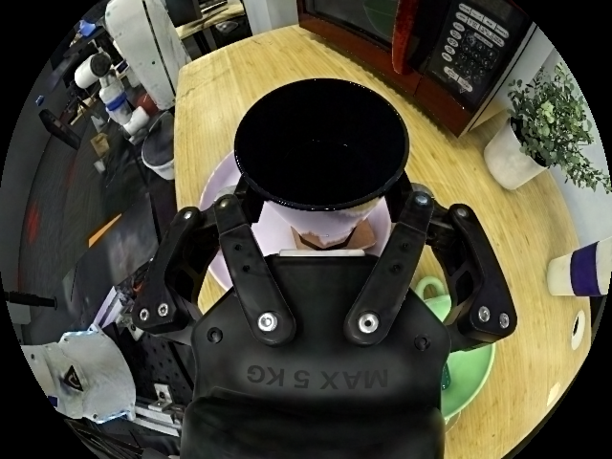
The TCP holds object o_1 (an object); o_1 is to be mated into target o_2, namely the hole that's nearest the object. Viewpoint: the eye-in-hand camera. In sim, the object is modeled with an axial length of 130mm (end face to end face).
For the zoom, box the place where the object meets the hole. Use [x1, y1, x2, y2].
[160, 60, 400, 300]
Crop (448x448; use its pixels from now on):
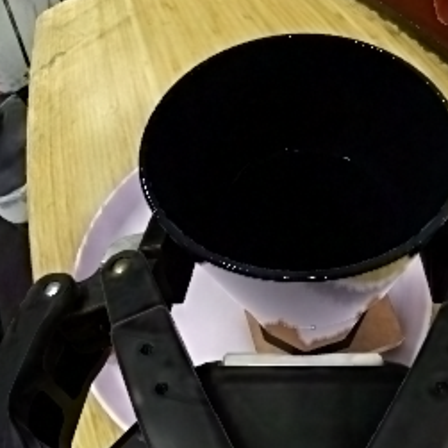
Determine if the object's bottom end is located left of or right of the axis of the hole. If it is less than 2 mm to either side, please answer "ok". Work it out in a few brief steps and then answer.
Lower end at (309, 300), hole at (310, 302)
Gap along the axis ≈ 26.4 mm
Pushed straight in, it lands at (309, 313)
Its miss has a component of 0.7 px left
Scale that way ≈ 1.69 px/mm
Offset = 0.7 / 1.69 = 0.4 mm
Final answer: ok
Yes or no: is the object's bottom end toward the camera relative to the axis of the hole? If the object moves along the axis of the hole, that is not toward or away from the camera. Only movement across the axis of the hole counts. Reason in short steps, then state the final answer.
Lower end at (309, 300), hole at (310, 302)
Gap along the axis ≈ 26.4 mm
Pushed straight in, it lands at (309, 313)
Its miss has a component of 11.0 px toward the camera
Scale that way ≈ 1.63 px/mm
Offset = 11.0 / 1.63 = 6.7 mm
Final answer: Yes
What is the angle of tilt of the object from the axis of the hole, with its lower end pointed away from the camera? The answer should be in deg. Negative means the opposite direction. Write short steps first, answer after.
Lower end at (309, 300)
50 mm back along its center line: (307, 262)
If it were straight, that would be at (308, 263)
The difference has a component of 1.0 px away from the camera
At about 2.27 px/mm, that's 1.0 / 2.27 = 0.4 mm
Its top leans asin(0.4 / 50) = 0° that way
Final answer: 0
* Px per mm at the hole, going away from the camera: 1.6
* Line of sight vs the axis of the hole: 17°
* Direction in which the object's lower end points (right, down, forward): [0.10, 0.27, 0.96]
